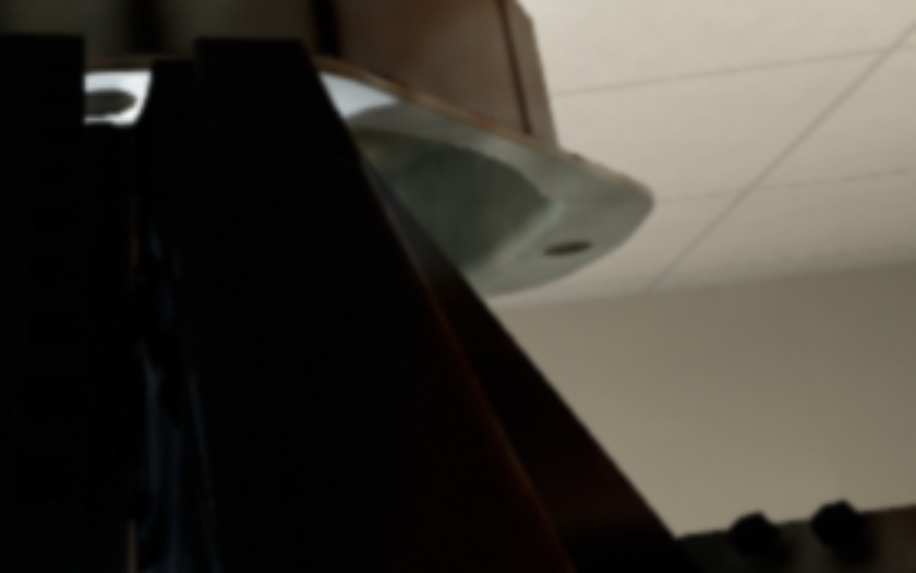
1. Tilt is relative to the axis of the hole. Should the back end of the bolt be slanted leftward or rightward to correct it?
It should be slanted rightward.
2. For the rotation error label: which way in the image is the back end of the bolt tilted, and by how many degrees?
Left, 5.4°
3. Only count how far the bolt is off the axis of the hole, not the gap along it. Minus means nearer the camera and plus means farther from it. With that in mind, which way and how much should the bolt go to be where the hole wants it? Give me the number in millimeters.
+3.3 mm
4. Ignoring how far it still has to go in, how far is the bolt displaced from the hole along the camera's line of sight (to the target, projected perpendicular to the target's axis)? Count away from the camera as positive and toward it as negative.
-3.3 mm
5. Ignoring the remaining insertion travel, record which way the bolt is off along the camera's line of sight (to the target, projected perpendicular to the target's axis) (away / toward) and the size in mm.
Toward, 3.3 mm
